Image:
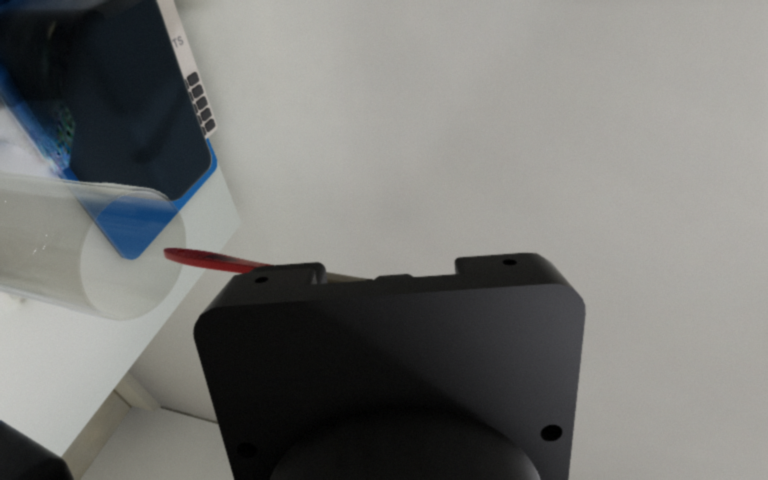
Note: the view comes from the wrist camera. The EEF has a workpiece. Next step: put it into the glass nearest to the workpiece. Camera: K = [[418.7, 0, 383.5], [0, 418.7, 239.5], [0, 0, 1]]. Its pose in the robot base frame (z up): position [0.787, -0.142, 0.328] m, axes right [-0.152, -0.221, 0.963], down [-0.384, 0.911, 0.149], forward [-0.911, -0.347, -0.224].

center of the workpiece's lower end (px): [165, 252]
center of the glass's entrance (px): [140, 254]
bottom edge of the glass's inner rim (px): [123, 318]
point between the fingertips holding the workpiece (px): [394, 286]
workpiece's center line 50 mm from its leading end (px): [226, 263]
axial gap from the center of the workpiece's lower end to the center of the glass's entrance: 28 mm
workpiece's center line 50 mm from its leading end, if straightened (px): [242, 266]
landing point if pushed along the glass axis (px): [125, 245]
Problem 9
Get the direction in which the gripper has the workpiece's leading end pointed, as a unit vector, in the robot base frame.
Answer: [-0.24, -0.06, -0.97]
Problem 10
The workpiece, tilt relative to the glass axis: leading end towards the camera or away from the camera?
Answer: away
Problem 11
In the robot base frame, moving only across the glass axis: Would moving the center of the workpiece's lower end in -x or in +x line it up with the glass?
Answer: -x
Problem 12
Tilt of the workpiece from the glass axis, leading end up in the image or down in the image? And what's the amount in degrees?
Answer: 0.0 degrees
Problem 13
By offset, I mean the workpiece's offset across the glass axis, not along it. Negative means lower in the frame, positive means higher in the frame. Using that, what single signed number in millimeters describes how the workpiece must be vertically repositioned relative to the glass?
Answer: -4 mm
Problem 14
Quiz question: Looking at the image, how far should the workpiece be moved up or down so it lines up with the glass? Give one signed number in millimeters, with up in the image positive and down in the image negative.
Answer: -4 mm
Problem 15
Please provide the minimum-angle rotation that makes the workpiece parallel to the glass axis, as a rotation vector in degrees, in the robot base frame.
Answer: [3, -14, 0]
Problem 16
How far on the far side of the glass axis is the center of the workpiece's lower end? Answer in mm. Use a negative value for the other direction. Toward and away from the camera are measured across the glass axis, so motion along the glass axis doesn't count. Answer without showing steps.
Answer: -13
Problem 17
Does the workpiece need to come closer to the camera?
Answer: No.
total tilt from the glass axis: 14.4 degrees
